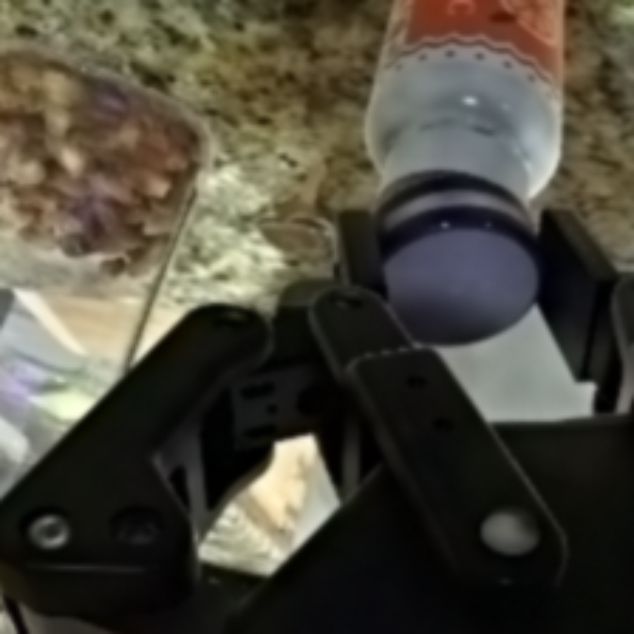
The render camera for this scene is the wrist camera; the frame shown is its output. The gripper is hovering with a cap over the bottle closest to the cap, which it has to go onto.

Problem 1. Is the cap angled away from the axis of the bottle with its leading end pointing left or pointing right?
left
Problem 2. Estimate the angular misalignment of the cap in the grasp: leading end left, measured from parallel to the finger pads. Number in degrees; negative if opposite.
-1
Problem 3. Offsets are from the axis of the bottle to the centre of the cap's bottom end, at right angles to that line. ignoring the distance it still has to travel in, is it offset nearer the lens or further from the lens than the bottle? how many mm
nearer the lens, 2.3 mm
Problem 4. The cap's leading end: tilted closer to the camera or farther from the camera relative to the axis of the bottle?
farther
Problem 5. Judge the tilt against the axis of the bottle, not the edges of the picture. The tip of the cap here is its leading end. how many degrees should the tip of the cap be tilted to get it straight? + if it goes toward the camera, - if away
+13°
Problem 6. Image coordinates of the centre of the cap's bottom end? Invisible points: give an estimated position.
(447, 244)
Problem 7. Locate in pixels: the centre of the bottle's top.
(450, 220)
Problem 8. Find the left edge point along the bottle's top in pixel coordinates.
(374, 208)
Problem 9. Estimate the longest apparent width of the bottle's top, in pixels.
153
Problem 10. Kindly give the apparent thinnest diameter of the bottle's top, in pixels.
92
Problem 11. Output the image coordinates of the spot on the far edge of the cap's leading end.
(442, 304)
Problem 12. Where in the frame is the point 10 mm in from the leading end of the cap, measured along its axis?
(453, 275)
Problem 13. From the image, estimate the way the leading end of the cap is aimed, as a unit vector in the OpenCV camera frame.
[0.04, -0.67, 0.74]
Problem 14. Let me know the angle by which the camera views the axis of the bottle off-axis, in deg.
54
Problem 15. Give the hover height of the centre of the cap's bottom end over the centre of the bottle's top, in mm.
8.5
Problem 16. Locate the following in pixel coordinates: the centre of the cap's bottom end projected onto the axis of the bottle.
(445, 249)
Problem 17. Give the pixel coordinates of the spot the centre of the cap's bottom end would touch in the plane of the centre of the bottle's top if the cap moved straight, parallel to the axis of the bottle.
(452, 214)
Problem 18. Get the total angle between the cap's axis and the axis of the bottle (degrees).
18
